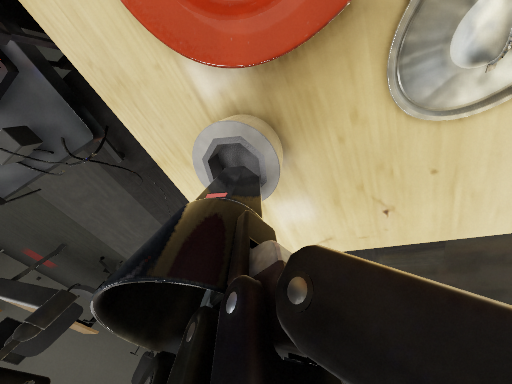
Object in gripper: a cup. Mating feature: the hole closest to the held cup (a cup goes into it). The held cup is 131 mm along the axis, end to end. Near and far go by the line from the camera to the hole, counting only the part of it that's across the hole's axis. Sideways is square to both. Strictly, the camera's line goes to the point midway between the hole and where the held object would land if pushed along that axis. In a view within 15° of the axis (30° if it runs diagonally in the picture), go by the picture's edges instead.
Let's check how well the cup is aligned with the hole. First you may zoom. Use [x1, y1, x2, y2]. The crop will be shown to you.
[110, 130, 330, 350]
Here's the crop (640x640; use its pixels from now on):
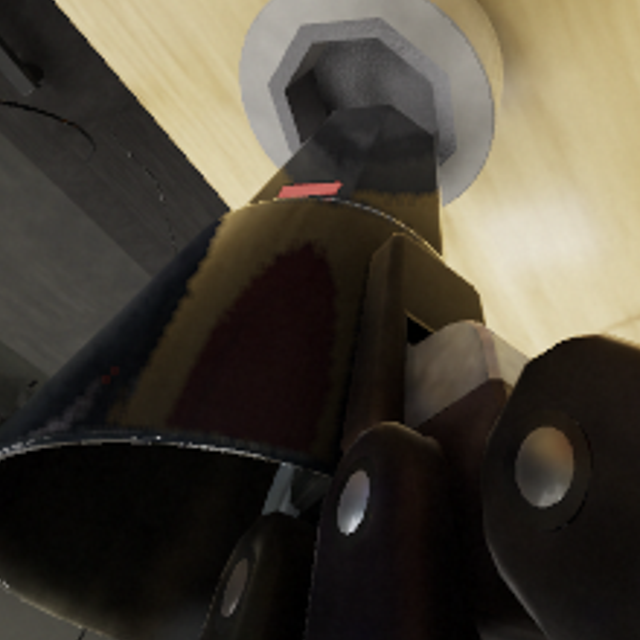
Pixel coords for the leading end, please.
(375, 165)
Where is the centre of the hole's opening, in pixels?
(361, 117)
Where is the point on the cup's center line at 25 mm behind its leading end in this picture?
(364, 198)
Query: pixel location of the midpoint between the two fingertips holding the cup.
(408, 284)
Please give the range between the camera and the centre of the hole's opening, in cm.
17.4 cm
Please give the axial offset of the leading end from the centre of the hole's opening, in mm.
5
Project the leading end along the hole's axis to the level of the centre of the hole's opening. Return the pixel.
(379, 159)
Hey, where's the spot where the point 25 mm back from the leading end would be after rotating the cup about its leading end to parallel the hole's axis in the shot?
(354, 201)
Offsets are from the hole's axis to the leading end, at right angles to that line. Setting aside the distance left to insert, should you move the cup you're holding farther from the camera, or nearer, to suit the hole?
Nearer
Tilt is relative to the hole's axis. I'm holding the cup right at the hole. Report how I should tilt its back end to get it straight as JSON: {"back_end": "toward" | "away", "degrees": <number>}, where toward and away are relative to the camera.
{"back_end": "away", "degrees": 8}
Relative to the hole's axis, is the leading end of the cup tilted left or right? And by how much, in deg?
5° left
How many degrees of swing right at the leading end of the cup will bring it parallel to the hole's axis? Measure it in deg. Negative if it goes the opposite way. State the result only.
5
